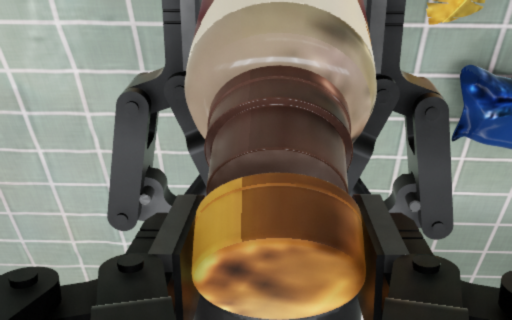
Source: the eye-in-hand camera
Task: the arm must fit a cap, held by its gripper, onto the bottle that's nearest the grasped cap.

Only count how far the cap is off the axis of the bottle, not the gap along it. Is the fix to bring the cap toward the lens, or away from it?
Toward the lens, 3.2 mm.
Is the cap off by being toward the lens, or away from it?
Away from the lens, 3.2 mm.
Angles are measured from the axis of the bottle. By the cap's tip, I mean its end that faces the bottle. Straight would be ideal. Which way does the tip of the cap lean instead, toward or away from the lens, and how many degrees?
Toward the lens, 5.0°
